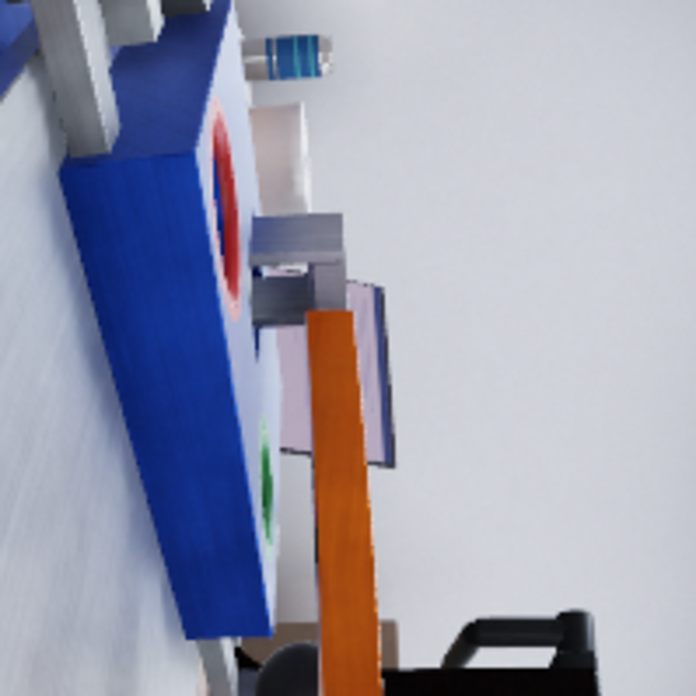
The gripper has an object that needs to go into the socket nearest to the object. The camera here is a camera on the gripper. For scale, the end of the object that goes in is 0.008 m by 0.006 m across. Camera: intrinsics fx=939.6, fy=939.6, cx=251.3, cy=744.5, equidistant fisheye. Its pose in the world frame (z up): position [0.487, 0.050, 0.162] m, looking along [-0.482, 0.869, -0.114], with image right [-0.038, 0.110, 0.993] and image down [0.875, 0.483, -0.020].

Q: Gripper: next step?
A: Swing the object's rear end 2.3° left and 17.9° towards the camera, pivoting on its leading end. Roll it 4.1° counterclockwise, as seen from its rear end. Shift the object 8.9 mm left and 2.1 mm towards the camera. Then guide it straight in.
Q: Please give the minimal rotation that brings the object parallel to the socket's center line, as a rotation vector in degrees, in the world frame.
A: [0, 1, -18]
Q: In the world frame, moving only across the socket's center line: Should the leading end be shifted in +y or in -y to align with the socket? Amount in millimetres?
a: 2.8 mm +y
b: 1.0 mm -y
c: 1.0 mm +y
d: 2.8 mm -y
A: d
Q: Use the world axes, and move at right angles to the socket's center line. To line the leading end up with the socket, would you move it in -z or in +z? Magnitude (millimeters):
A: -z, 8.7 mm
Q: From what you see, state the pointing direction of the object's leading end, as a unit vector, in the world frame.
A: [-0.96, -0.29, -0.01]
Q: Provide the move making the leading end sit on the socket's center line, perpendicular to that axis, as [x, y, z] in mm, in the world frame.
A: [-0.1, -2.8, -8.7]
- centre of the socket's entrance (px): x=277, y=290
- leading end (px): x=329, y=317
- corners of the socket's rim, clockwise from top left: x=241, y=269, x=308, y=265, x=312, y=312, x=247, y=315
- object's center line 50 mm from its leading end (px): x=343, y=586
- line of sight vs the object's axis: 51.9°
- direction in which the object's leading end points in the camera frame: [-0.01, -0.98, 0.21]
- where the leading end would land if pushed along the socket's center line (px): x=328, y=301
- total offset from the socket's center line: 9.1 mm
